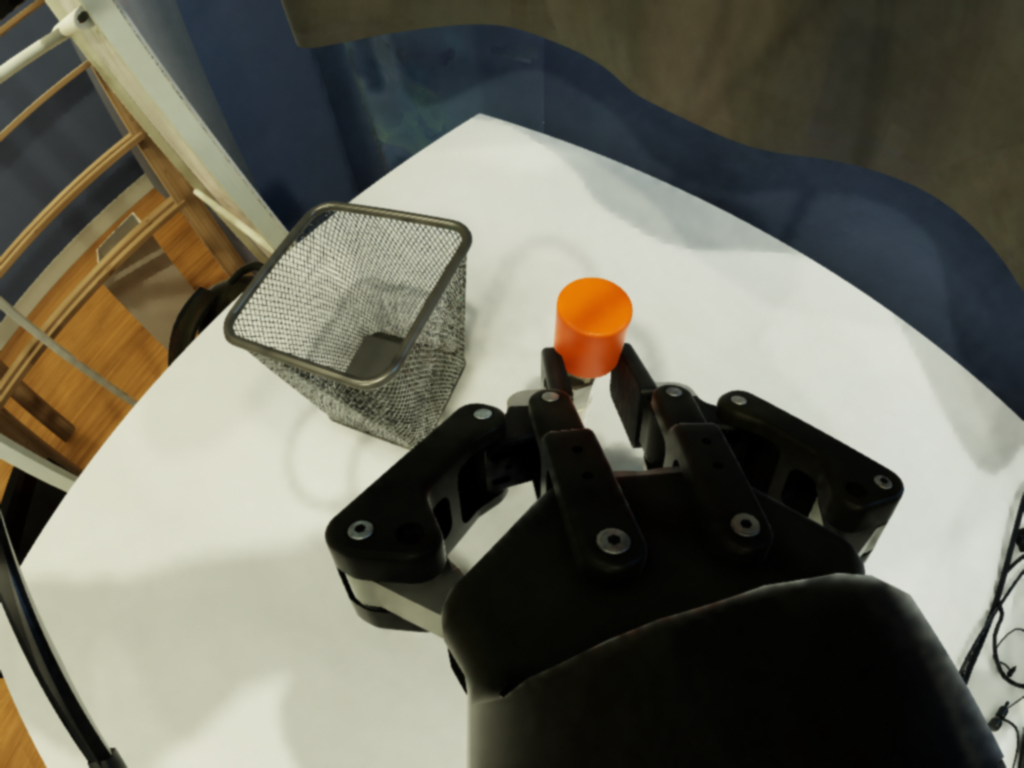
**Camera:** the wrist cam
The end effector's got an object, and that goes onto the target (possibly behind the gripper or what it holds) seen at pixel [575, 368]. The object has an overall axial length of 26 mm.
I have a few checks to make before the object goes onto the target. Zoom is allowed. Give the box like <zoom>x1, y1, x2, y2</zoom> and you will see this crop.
<zoom>490, 270, 670, 450</zoom>
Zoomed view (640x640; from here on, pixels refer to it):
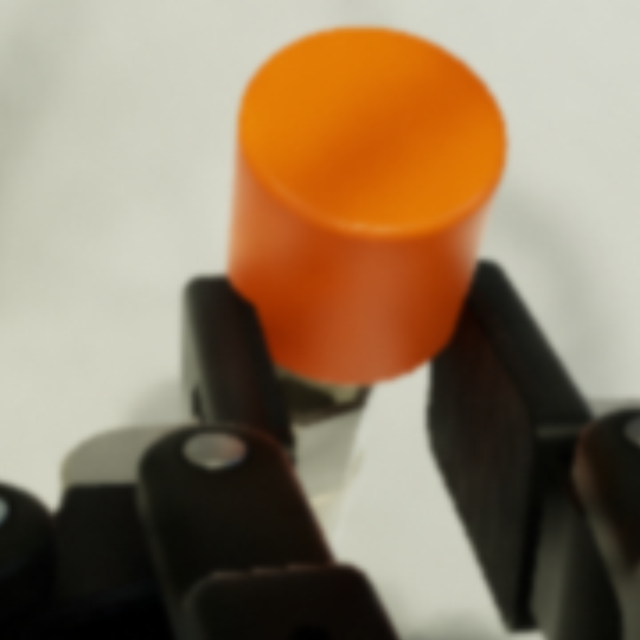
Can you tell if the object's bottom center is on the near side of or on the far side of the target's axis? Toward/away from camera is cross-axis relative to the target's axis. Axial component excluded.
Near side
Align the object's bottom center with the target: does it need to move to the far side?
Yes
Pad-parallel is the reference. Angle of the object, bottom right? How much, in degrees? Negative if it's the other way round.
1
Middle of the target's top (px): (303, 350)
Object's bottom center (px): (344, 286)
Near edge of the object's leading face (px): (326, 388)
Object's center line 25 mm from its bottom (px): (372, 132)
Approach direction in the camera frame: [0.03, 0.48, 0.88]
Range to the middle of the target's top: 18.7 cm
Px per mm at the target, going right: 8.9
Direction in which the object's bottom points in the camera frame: [0.03, 0.49, 0.87]
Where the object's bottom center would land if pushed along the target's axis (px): (327, 373)
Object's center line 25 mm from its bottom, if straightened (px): (373, 136)
